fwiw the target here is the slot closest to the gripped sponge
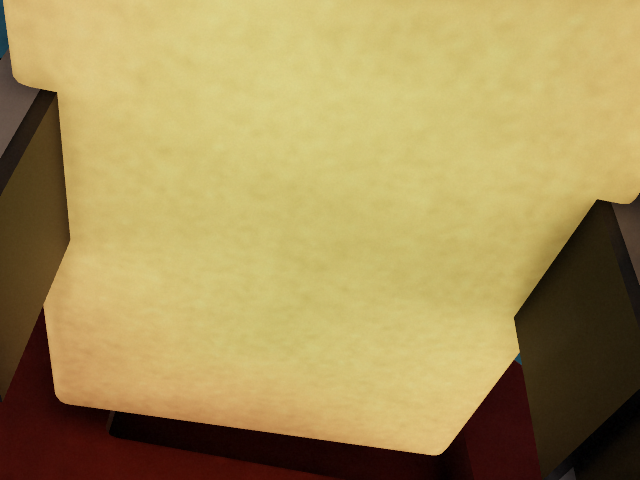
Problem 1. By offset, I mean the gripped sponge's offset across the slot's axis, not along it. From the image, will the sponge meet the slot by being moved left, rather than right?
No
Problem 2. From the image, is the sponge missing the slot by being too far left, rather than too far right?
Yes
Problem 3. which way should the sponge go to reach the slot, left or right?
right
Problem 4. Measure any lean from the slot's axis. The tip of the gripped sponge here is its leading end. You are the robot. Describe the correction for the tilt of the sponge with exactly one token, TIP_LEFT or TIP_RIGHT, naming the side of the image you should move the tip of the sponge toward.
TIP_LEFT
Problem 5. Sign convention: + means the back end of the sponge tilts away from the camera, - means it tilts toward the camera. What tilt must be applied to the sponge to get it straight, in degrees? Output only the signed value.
+15
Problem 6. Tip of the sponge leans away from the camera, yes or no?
Yes
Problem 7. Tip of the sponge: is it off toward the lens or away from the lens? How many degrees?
Away from the lens, 15°
